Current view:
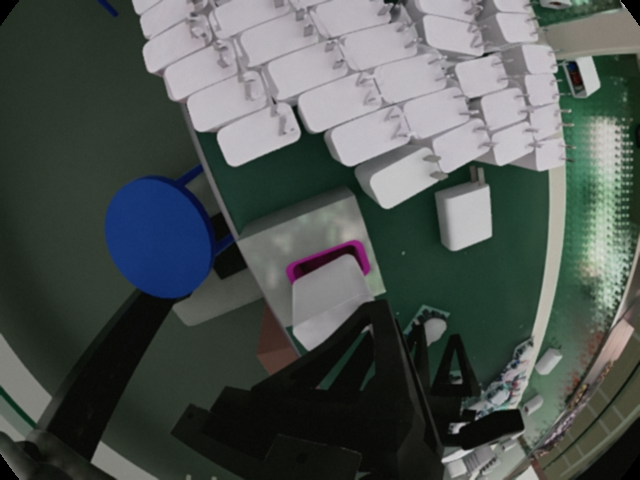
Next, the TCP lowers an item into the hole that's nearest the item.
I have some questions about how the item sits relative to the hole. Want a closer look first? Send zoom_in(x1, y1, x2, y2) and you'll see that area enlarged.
zoom_in(260, 170, 400, 310)
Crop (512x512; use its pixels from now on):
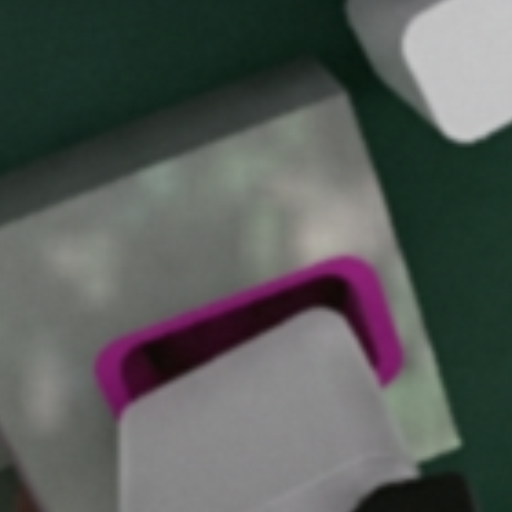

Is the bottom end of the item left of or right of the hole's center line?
Left

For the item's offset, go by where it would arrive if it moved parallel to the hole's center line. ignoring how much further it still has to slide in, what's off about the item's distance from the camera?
it's too far

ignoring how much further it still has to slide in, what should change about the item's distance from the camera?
make it closer

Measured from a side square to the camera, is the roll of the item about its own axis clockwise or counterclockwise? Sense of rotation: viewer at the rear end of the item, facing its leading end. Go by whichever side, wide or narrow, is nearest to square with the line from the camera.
Counterclockwise

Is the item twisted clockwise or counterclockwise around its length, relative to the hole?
Counterclockwise

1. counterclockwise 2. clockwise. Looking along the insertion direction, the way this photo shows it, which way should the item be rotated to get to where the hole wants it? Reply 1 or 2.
2

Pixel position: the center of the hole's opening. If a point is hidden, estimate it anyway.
(251, 366)

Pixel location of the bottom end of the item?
(250, 406)

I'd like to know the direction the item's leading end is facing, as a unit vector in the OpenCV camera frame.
[-0.08, -0.38, 0.92]

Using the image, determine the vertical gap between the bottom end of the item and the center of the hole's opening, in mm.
7.2 mm

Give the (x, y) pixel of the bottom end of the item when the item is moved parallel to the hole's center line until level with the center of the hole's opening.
(246, 388)
